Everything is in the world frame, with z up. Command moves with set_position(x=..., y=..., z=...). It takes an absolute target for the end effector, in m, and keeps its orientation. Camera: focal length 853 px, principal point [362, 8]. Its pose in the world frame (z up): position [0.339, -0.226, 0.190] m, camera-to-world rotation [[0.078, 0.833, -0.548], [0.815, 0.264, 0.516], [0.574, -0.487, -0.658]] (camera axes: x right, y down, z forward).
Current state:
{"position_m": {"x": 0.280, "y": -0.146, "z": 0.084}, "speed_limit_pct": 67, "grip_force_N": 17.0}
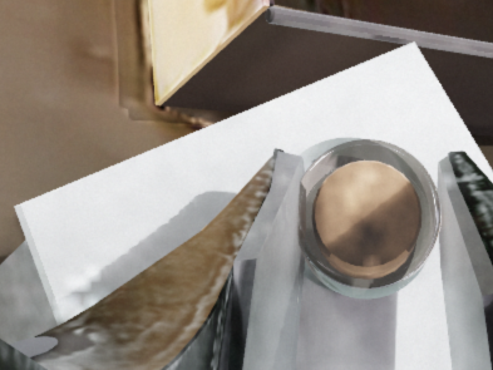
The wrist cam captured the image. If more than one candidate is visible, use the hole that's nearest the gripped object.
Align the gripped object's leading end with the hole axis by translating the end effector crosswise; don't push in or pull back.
set_position(x=0.276, y=-0.147, z=0.084)
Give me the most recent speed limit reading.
67%
